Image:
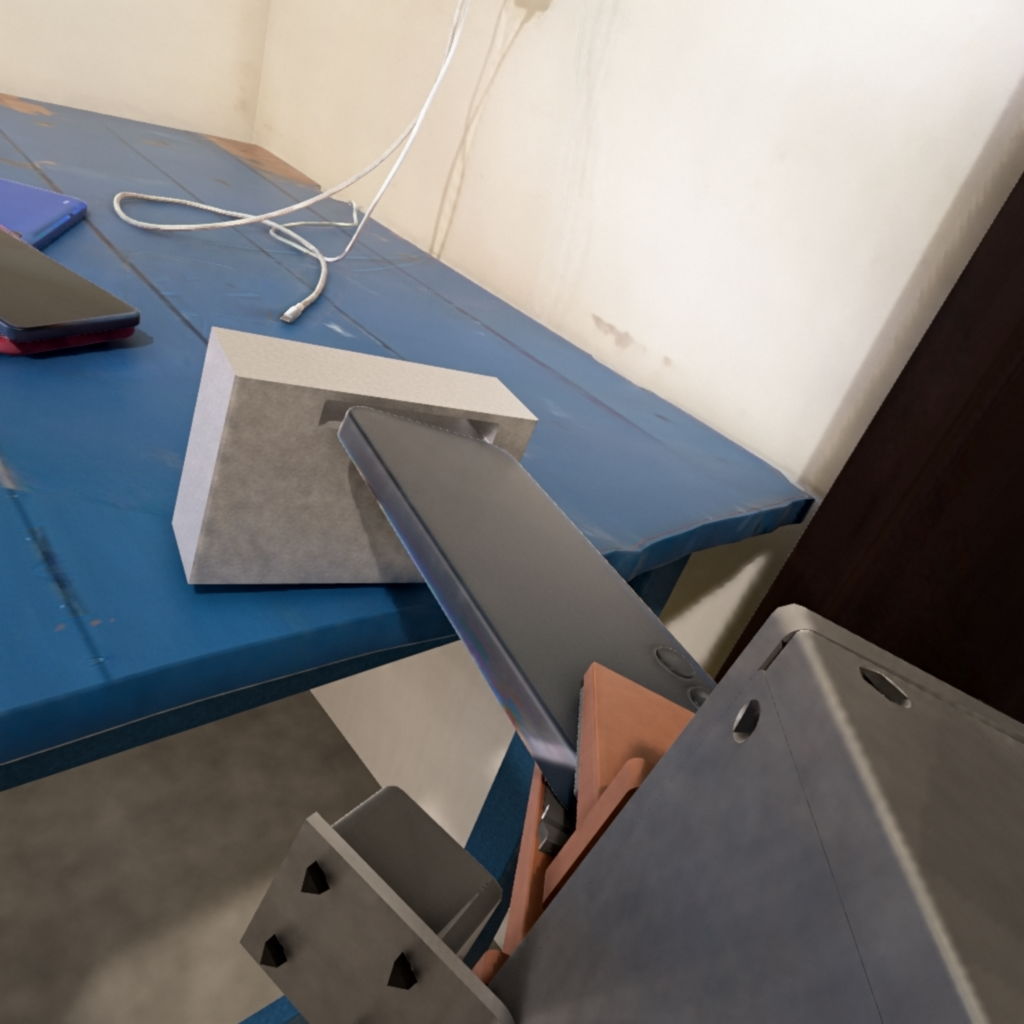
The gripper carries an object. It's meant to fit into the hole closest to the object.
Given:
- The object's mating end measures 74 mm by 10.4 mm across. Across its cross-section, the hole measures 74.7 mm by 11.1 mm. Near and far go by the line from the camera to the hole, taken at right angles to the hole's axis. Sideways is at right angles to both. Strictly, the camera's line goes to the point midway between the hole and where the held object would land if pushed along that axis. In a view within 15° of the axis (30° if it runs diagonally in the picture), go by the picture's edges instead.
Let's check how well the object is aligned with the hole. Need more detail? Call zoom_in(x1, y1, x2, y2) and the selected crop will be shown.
zoom_in(220, 340, 670, 790)
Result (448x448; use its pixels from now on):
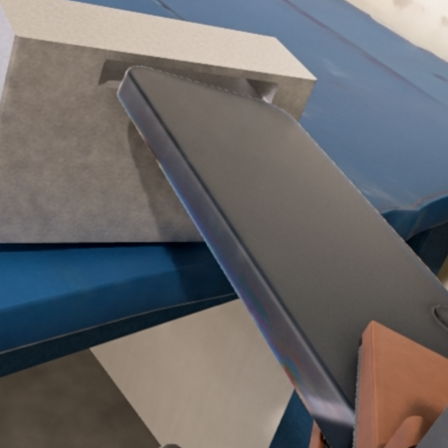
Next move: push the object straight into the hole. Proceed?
No. Twist the object 8 degrees counterclockwise, as seen from its rear end. Then slide it straight in.
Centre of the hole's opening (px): (194, 84)
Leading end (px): (202, 95)
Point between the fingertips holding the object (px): (393, 389)
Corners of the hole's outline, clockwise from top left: (105, 58), (279, 83), (269, 106), (97, 86)
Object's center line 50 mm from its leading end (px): (259, 169)
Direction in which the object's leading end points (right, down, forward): [-0.46, -0.56, 0.69]
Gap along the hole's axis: 0.009 m
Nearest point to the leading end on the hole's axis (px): (202, 96)
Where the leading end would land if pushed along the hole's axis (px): (193, 83)
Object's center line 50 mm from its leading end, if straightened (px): (259, 170)
